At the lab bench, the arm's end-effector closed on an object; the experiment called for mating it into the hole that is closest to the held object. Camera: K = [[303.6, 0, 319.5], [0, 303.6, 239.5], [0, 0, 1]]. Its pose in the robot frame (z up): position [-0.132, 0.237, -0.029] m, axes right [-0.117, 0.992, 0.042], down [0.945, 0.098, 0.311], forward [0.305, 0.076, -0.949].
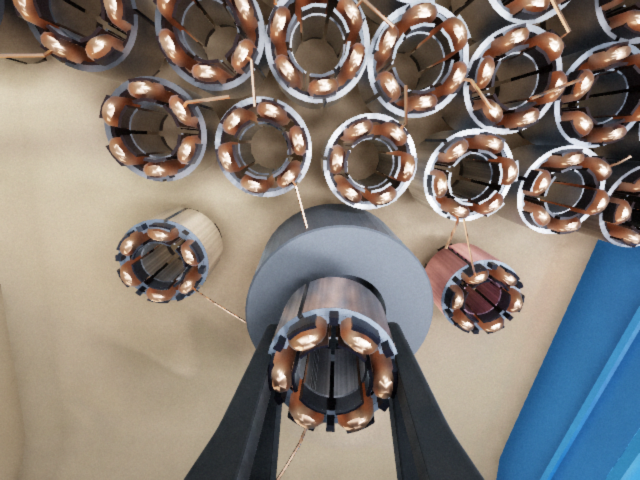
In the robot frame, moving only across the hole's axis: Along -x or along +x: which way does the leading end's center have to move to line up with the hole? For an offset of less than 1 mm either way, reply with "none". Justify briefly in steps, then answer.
Move right ≈ 2.8 mm, along [-0.28, 0.96, 0.00]
Move to the far side ≈ 7.0 mm, along [0.96, 0.28, 0.00]
x: 2.8 × -0.28 + 7.0 × 0.96 = 5.9 mm
So: +x

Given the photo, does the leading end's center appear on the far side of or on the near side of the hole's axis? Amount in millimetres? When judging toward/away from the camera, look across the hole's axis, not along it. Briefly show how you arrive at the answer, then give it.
Leading end at x=333, y=319, hole at x=340, y=316
Gap along the axis ≈ 12.1 mm
Pushed straight in, it lands at x=331, y=303
Its miss has a component of 14.8 px to the near side
Scale that way ≈ 2.12 px/mm
Offset = 14.8 / 2.12 = 7.0 mm
So: Near side, 7.0 mm

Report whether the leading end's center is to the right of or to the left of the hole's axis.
Left

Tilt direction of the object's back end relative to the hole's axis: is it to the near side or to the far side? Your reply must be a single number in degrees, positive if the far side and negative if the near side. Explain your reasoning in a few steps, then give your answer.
Leading end at x=333, y=319
30 mm back along its center line: x=332, y=372
If it were straight, that would be at x=343, y=379
The difference has a component of 8.2 px to the near side
At about 2.91 px/mm, that's 8.2 / 2.91 = 2.8 mm
Its back end leans asin(2.8 / 30) = 5° that way, so its leading end points to the far side
So: -5

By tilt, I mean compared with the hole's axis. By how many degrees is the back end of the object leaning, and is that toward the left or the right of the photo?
5°, toward the left.

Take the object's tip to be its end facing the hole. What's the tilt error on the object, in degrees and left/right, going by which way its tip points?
5° right

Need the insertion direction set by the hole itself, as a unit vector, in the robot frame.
[0.00, 0.00, -1.00]

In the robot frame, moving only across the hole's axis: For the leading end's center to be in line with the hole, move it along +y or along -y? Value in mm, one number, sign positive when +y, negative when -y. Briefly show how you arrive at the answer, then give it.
Move right ≈ 2.8 mm, along [-0.28, 0.96, 0.00]
Move to the far side ≈ 7.0 mm, along [0.96, 0.28, 0.00]
y: 2.8 × 0.96 + 7.0 × 0.28 = 4.6 mm
So: 4.6

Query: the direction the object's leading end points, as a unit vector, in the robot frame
[0.07, 0.11, -0.99]

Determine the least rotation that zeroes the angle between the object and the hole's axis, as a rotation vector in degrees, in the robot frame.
[-6, 4, 0]

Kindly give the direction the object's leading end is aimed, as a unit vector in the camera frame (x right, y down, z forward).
[0.06, -0.24, 0.97]

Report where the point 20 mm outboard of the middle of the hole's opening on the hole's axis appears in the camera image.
x=346, y=347

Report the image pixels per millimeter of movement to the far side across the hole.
2.1

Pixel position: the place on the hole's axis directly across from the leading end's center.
x=343, y=334
